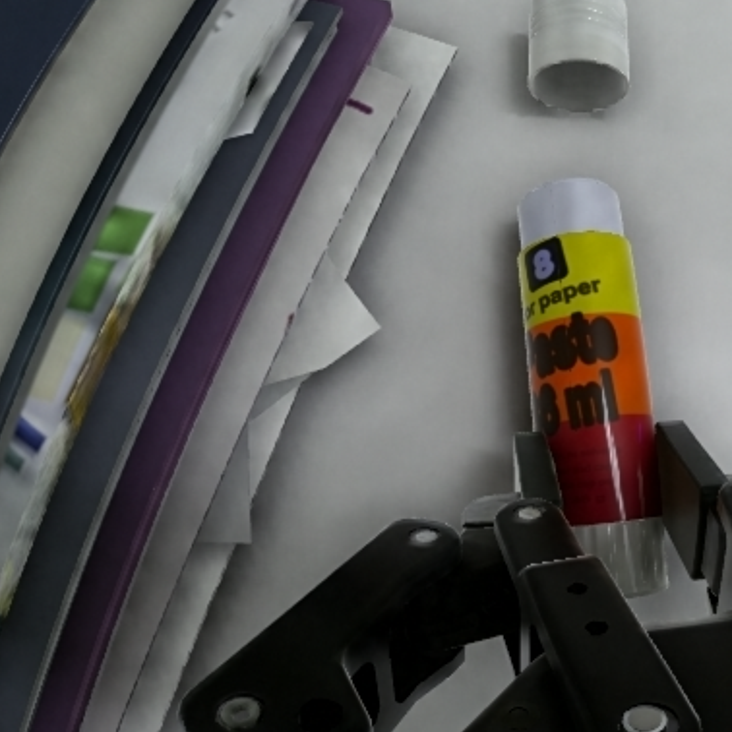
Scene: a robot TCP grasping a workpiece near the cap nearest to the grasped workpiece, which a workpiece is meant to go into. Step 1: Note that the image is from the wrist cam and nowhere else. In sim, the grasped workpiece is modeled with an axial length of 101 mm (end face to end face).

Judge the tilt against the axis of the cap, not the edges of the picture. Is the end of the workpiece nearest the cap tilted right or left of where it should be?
left
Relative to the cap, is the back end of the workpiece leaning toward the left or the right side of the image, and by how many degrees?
Toward the right side, 8 degrees
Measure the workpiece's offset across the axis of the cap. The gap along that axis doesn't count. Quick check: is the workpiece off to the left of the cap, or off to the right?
It's off to the left.
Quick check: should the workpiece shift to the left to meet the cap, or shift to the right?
It should shift to the right.
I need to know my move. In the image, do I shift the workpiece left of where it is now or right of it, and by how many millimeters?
Right of it, 3 mm
